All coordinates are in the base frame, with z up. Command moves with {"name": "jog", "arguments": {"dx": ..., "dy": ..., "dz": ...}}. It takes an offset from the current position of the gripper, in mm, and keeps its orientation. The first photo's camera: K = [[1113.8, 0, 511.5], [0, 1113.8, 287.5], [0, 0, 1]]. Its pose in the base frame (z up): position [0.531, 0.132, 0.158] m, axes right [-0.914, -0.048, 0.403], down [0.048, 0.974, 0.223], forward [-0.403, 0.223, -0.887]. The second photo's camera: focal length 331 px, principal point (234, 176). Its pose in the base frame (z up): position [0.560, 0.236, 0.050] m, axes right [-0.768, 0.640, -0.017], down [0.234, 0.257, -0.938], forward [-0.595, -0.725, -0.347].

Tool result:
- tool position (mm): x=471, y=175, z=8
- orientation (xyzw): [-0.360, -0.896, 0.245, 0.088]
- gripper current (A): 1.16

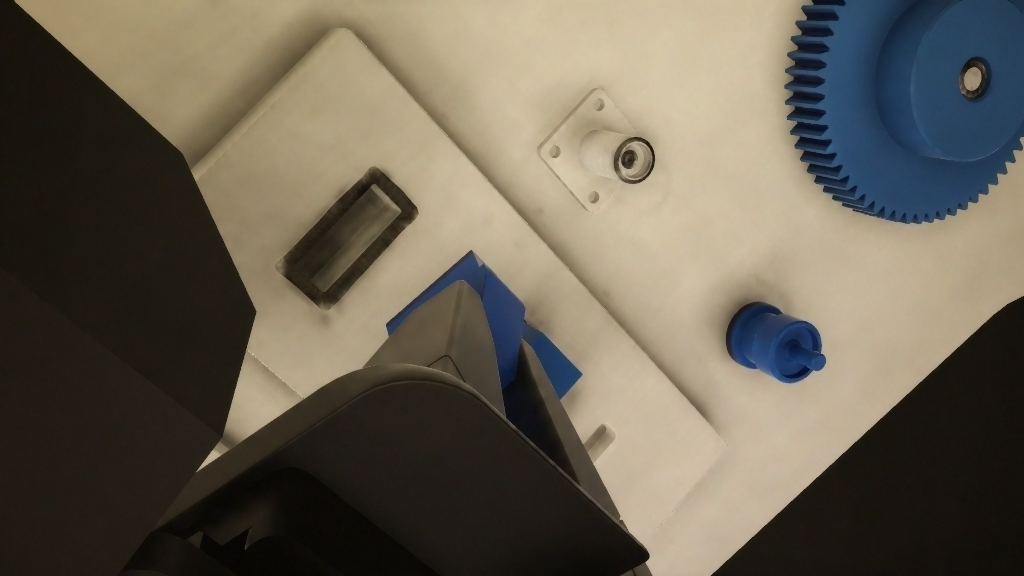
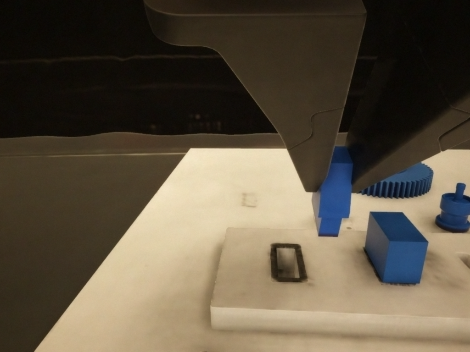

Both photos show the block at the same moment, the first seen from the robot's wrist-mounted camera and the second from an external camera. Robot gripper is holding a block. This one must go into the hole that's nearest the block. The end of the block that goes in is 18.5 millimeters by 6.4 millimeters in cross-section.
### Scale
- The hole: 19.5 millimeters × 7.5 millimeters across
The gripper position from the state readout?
x=471, y=175, z=8
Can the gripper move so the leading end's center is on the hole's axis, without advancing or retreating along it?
{"name": "jog", "arguments": {"dx": 10, "dy": -7, "dz": 0}}
